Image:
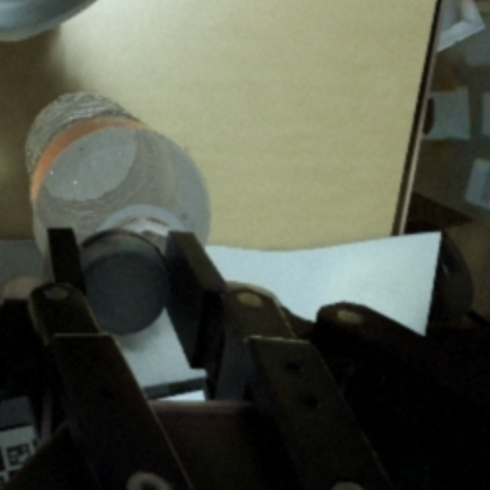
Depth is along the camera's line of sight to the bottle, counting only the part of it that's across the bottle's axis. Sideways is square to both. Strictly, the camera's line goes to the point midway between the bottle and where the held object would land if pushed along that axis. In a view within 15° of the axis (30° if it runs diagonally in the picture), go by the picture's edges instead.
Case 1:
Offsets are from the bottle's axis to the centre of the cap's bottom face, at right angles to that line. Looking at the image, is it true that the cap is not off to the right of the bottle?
Yes

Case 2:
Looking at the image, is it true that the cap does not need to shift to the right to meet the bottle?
No
